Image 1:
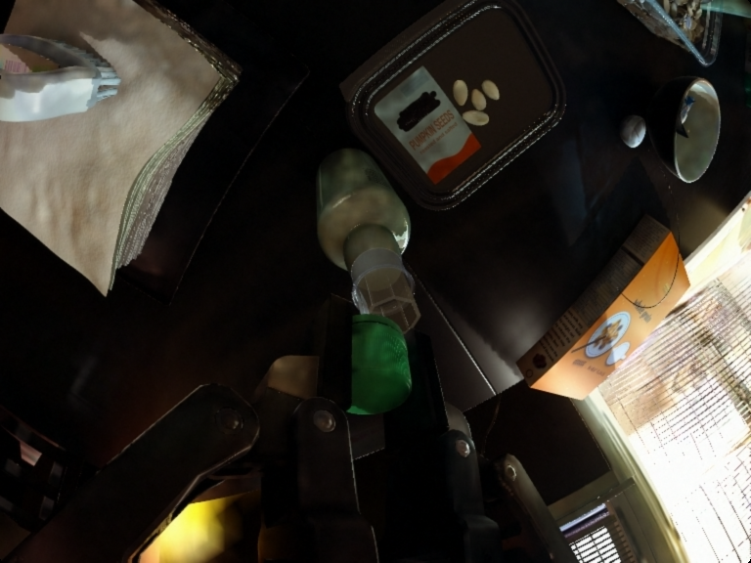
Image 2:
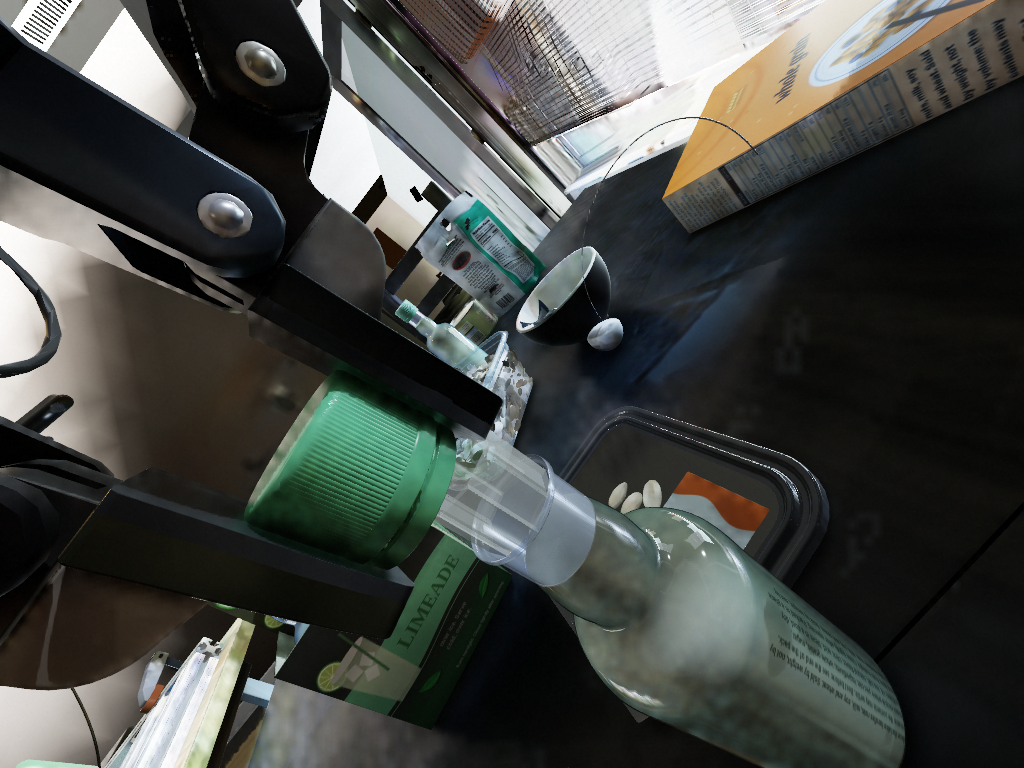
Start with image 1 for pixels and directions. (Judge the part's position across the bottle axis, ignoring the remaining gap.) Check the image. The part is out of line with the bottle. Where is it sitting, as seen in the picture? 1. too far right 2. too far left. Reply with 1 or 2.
2
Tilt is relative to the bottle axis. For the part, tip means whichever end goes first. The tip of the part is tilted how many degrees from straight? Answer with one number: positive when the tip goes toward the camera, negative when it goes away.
-2°
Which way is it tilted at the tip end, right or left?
right
